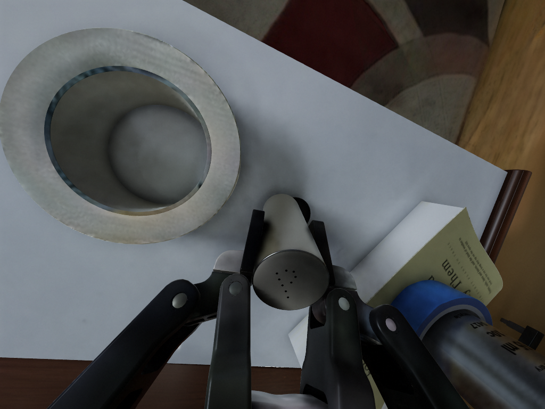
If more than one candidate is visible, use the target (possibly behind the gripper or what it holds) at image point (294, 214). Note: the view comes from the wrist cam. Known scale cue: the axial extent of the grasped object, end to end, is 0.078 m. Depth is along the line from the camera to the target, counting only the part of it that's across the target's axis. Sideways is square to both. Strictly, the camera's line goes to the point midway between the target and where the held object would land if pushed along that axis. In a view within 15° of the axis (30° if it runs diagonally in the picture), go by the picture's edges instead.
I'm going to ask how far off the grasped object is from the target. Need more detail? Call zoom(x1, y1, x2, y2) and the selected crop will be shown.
zoom(200, 140, 370, 310)
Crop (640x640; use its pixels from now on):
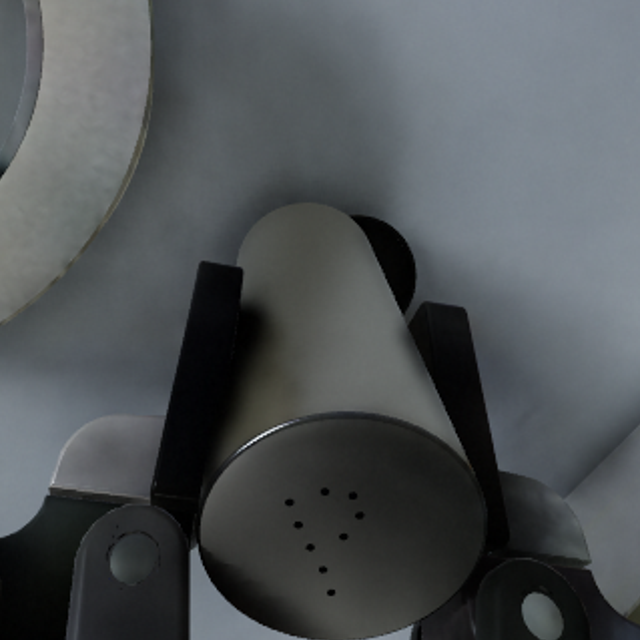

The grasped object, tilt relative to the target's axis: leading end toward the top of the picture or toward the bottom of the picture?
Up

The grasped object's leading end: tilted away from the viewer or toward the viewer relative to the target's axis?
Away

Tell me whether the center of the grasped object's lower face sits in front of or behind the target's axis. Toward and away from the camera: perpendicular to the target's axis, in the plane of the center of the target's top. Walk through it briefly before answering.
Leading end at (305, 268), target at (355, 280)
Gap along the axis ≈ 8.4 mm
Pushed straight on, it lands at (296, 262)
Its miss has a component of 59.2 px toward the viewer
Scale that way ≈ 3.84 px/mm
Offset = 59.2 / 3.84 = 15.4 mm
=> In front
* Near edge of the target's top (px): (301, 247)
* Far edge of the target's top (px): (406, 312)
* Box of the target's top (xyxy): [291, 215, 416, 344]
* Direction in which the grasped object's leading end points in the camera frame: [0.00, -0.33, 0.94]
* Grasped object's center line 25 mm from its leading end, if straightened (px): (338, 291)
